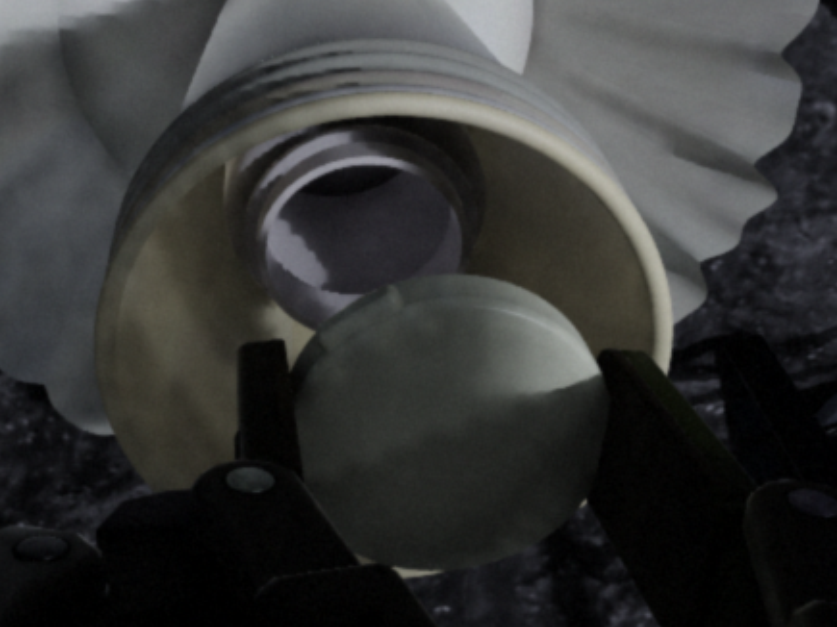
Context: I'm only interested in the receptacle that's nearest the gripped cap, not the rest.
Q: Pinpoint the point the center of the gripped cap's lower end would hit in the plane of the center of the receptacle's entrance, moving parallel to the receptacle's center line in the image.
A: [426, 349]

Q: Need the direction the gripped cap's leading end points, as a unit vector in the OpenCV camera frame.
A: [-0.02, -0.44, 0.90]

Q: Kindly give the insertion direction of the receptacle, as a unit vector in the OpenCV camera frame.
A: [0.02, -0.44, 0.90]

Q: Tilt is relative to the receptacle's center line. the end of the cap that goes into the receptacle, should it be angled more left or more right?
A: right

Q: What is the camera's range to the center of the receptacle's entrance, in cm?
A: 18.9 cm

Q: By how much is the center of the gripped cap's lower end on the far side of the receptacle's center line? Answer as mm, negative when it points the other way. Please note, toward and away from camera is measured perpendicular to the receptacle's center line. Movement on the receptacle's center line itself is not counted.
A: -1.1

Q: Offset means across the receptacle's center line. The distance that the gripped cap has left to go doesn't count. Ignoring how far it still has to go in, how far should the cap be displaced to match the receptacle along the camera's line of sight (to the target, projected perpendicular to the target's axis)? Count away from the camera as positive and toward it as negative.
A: +1.1 mm

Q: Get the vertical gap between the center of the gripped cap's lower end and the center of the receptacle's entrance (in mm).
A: 15.7 mm

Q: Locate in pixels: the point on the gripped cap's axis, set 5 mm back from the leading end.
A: [445, 433]

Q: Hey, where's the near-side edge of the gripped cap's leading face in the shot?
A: [416, 275]

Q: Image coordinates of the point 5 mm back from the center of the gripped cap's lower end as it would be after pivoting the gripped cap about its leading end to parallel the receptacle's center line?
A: [443, 434]

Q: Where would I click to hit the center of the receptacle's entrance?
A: [382, 363]

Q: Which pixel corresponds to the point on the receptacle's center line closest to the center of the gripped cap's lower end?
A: [391, 426]

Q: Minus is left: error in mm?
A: 6.6 mm

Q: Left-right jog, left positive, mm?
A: 6.6 mm

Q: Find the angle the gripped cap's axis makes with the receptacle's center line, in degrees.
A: 3°
